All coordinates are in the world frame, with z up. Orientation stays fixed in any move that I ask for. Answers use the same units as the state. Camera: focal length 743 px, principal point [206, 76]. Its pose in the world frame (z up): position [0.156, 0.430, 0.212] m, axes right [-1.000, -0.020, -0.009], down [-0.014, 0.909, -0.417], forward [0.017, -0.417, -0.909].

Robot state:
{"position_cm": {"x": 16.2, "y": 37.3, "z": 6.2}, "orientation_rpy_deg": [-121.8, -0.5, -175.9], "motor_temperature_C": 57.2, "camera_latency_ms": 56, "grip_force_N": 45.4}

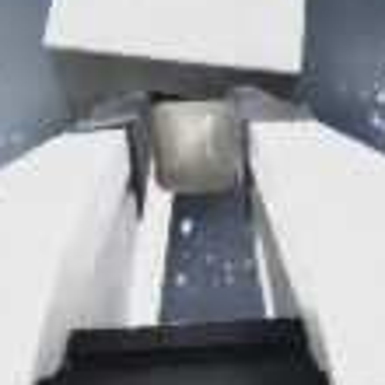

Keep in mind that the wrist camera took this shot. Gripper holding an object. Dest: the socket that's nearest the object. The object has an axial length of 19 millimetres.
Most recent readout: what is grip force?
45.4 N
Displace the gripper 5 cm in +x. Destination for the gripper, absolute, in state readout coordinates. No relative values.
{"x": 21.2, "y": 37.3, "z": 6.2}
